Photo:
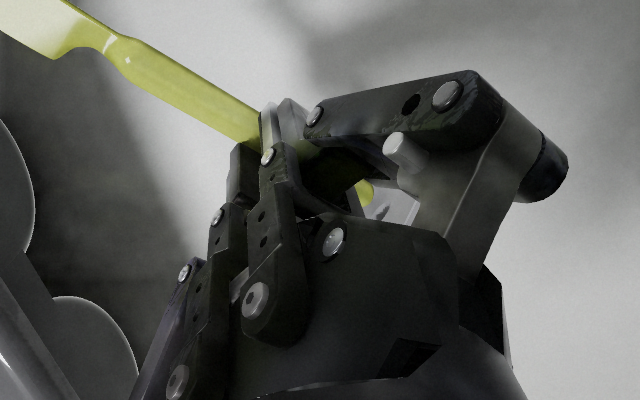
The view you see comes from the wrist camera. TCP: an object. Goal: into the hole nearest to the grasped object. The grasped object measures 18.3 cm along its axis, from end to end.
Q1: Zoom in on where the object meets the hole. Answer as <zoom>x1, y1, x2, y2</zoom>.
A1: <zoom>320, 150, 420, 250</zoom>
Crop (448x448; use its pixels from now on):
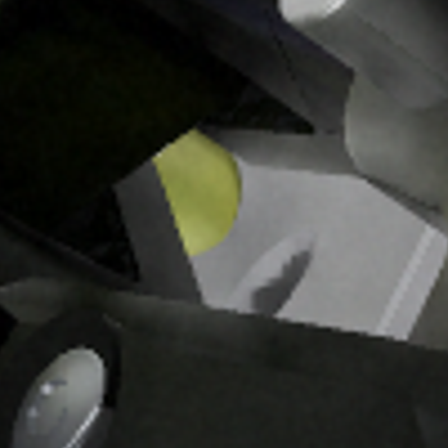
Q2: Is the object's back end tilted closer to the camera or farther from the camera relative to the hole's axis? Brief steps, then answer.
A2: If it were straight, the object would be seen about 61° from end-on
It's seen about 56° from end-on
Its back end leans 61 - 56 = 5° closer to the camera, so its leading end points farther from the camera
Answer: Closer
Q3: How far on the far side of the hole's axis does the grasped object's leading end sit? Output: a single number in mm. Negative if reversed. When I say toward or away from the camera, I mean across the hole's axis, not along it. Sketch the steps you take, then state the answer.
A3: Leading end at (214, 218), hole at (261, 294)
Gap along the axis ≈ 6.8 mm
Pushed straight in, it lands at (271, 250)
Its miss has a component of 12.6 px farther from the camera
Scale that way ≈ 5.65 px/mm
Offset = 12.6 / 5.65 = 2.2 mm
Answer: 2.2
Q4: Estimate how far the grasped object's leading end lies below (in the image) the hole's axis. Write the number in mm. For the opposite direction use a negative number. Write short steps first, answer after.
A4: Leading end at (214, 218), hole at (261, 294)
Gap along the axis ≈ 6.8 mm
Pushed straight in, it lands at (271, 250)
Its miss has a component of 43.4 px up in the image
Scale that way ≈ 10.93 px/mm
Offset = 43.4 / 10.93 = 4.0 mm
Answer: -4.0
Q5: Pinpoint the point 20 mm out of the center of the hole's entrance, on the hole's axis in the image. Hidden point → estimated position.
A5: (88, 199)
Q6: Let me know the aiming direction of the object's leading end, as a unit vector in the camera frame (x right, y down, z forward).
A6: [0.77, 0.43, 0.48]
